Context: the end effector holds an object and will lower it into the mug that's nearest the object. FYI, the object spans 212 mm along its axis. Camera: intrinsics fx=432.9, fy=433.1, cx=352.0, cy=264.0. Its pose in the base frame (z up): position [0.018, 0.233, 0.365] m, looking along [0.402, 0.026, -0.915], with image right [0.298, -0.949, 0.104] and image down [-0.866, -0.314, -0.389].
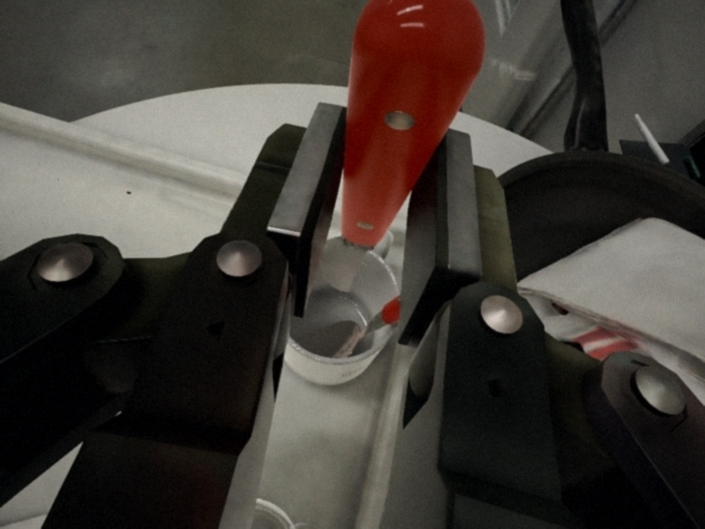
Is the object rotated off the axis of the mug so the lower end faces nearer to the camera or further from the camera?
further

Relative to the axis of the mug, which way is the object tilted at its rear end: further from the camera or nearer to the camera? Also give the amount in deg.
nearer, 11°

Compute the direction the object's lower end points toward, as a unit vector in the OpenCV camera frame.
[-0.07, 0.22, 0.97]

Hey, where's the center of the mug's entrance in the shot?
[337, 297]

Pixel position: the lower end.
[340, 289]

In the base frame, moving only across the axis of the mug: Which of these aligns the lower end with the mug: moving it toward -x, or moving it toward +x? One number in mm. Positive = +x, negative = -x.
-1

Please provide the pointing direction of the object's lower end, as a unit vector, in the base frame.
[0.18, 0.03, -0.98]

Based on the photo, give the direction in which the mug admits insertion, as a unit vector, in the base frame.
[0.00, 0.00, -1.00]

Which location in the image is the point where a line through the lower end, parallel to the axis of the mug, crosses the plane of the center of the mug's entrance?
[338, 296]

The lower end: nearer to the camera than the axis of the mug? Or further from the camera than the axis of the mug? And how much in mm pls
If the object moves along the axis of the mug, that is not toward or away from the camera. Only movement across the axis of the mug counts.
further, 1 mm

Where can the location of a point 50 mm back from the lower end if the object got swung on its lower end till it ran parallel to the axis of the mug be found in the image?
[347, 255]

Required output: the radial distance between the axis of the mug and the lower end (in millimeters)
1 mm
